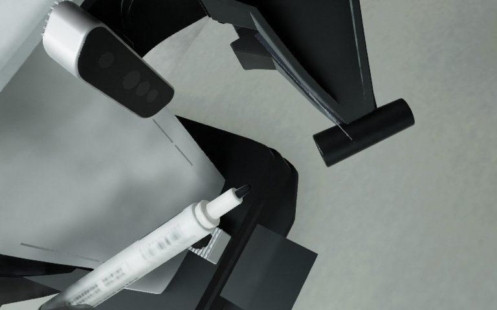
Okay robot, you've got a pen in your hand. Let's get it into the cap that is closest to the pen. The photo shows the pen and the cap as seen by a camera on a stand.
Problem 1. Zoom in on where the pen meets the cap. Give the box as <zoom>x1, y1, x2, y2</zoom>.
<zoom>160, 30, 370, 240</zoom>
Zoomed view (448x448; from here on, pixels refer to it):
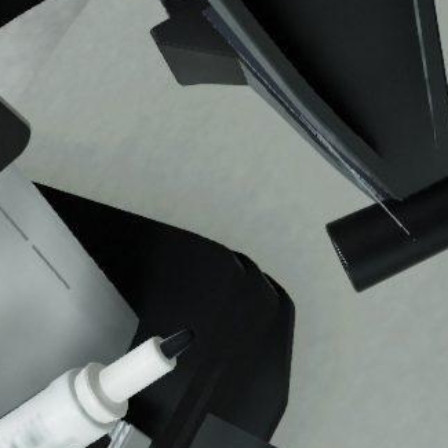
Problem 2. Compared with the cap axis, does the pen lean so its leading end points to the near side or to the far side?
Near side
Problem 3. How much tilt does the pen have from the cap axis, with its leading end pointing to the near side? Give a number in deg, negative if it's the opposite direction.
13
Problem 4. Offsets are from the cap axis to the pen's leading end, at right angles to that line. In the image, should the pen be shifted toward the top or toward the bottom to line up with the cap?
Toward the top
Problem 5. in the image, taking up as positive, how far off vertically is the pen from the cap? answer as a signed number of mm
-0.9 mm
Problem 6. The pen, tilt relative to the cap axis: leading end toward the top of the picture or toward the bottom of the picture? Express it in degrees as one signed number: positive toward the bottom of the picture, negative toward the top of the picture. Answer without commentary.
-8
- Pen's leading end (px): (194, 332)
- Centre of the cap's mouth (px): (340, 259)
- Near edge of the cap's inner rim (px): (341, 258)
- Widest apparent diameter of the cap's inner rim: 63 px
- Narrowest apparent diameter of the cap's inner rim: 1 px
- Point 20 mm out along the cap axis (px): (244, 304)
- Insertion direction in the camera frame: [0.89, -0.43, -0.14]
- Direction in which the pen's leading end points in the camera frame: [0.78, -0.53, -0.34]
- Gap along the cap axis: 31.1 mm
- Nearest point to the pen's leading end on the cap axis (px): (191, 328)
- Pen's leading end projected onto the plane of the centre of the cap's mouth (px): (342, 263)
